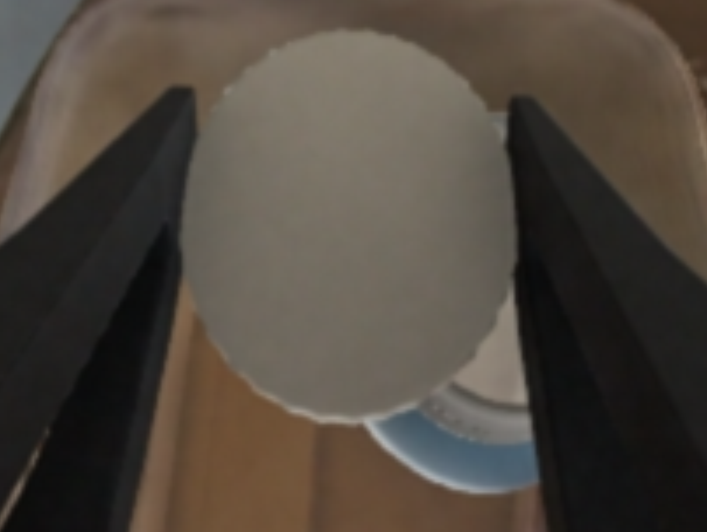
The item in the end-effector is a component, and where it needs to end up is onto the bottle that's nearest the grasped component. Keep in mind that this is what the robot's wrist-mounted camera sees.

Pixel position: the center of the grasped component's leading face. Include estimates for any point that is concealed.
(349, 220)
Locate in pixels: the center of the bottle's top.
(505, 248)
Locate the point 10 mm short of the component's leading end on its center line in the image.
(349, 202)
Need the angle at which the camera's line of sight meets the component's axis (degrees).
11°
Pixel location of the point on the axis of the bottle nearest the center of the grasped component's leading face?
(508, 245)
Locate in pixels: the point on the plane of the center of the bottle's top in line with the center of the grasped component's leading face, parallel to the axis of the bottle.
(349, 224)
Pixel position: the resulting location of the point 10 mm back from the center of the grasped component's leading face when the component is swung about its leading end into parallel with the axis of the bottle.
(349, 203)
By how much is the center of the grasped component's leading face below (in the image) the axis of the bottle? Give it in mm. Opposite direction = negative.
-2.8
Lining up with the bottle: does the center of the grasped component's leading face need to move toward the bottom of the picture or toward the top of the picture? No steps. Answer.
down
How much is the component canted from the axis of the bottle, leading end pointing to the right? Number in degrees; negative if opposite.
0
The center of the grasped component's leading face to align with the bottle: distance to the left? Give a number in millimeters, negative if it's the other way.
-20.7
